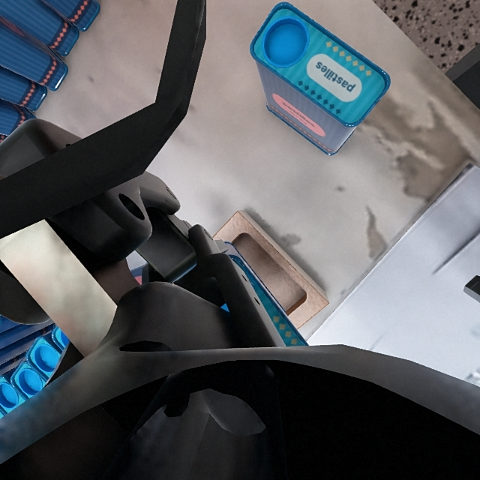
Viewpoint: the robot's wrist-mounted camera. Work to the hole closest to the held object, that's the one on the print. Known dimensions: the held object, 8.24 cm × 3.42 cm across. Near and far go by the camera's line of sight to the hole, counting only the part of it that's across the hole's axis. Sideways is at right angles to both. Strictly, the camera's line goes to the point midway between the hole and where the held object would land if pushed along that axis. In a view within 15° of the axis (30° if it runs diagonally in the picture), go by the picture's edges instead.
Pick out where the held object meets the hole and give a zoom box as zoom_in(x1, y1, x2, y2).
zoom_in(150, 180, 350, 380)
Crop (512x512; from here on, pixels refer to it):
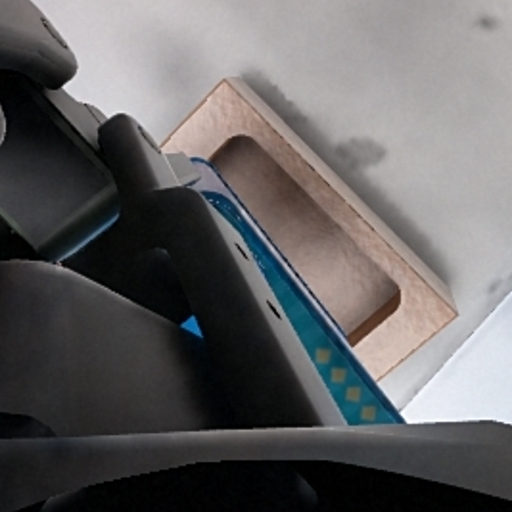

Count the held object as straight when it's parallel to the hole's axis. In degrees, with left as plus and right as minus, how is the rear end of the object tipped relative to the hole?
-12.2°

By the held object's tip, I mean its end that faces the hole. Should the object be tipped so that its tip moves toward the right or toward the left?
Its tip should move toward the right.

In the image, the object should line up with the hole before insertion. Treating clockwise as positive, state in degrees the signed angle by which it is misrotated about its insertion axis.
+7.4°

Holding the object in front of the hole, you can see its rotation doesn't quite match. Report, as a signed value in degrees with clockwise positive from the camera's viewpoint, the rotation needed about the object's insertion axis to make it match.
-7.4 degrees

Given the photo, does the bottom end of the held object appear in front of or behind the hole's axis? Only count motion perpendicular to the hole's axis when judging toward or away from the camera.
Behind

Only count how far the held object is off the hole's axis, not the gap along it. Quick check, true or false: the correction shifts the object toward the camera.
True

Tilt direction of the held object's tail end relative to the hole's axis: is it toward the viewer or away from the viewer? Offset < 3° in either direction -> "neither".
Toward

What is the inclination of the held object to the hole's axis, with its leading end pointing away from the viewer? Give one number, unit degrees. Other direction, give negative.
+11.5

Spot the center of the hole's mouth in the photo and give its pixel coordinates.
(287, 246)

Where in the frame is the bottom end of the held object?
(236, 280)

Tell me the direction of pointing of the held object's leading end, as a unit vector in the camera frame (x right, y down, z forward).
[-0.07, -0.06, 1.00]

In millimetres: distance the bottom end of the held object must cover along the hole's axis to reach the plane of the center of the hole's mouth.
34.0 mm

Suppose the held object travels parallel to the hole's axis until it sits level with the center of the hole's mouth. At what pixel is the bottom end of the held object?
(254, 251)

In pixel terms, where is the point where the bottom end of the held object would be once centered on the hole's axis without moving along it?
(274, 275)
